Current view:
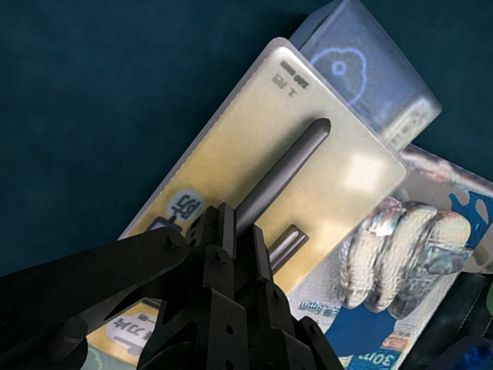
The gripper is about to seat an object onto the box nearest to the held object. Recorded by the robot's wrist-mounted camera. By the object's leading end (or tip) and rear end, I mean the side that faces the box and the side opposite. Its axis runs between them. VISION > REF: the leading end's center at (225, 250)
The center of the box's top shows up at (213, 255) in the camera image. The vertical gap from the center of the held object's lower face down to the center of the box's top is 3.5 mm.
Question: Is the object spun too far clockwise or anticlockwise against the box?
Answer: anticlockwise
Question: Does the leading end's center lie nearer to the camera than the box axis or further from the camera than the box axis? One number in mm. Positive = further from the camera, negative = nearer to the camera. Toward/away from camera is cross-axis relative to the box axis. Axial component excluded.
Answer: -4.8
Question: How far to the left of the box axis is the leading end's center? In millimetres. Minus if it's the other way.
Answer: -7.0
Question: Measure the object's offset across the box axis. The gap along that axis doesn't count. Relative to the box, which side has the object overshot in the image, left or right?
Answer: Right
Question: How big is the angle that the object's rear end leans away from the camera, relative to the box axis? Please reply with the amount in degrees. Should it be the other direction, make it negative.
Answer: 1
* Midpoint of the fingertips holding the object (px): (229, 236)
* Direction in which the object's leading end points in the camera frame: [-0.13, -0.35, 0.93]
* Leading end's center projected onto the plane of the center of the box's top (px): (225, 246)
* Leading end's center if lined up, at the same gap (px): (213, 259)
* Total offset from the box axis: 8.5 mm
